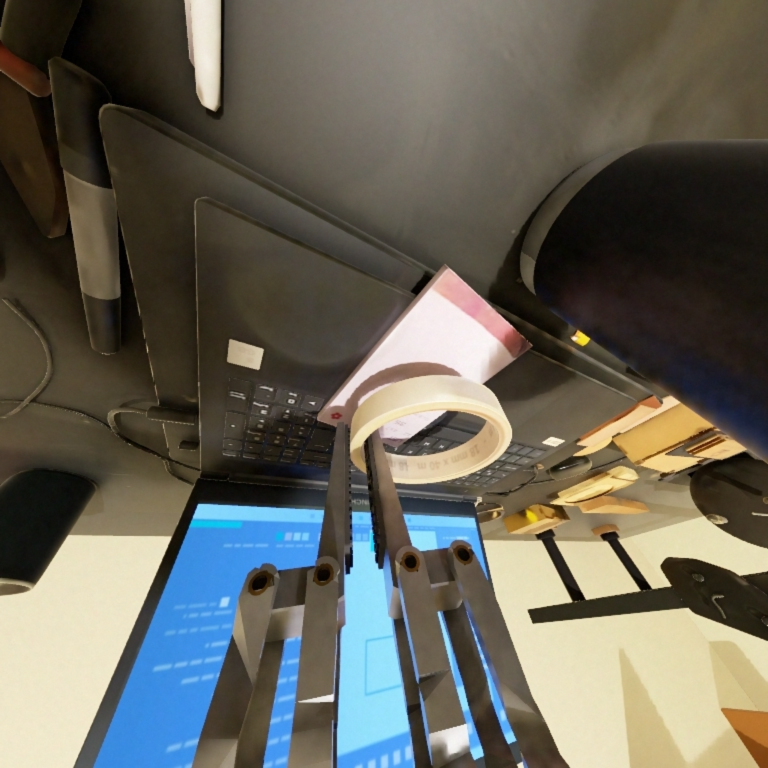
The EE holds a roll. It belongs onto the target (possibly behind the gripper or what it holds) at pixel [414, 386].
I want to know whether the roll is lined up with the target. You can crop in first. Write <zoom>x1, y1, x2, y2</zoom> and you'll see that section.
<zoom>250, 150, 640, 540</zoom>
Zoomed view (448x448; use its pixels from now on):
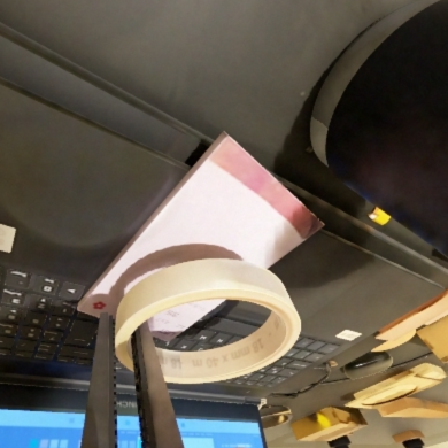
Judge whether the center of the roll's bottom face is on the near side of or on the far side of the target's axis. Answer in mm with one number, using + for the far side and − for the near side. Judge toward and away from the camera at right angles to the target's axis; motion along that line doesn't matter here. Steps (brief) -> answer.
Leading end at (199,317), target at (189,271)
Gap along the axis ≈ 26.0 mm
Pushed straight on, it lands at (190,284)
Its miss has a component of 12.9 px to the far side
Scale that way ≈ 1.05 px/mm
Offset = 12.9 / 1.05 = 12.3 mm
=> 12.3
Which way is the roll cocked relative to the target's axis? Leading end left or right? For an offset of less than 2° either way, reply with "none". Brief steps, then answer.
Leading end at (199,317)
10 mm back along its center line: (201,331)
If it were straight, that would be at (203,331)
The difference has a component of 1.6 px left
At about 1.79 px/mm, that's 1.6 / 1.79 = 0.9 mm
Its rear end leans asin(0.9 / 10) = 5° that way, so its leading end points right
=> right
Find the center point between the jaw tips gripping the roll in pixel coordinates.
(122,330)
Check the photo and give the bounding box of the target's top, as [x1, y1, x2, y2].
[73, 131, 325, 342]
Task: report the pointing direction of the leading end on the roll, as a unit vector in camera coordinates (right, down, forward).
[-0.02, -0.69, 0.72]
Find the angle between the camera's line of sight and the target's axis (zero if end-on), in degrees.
47
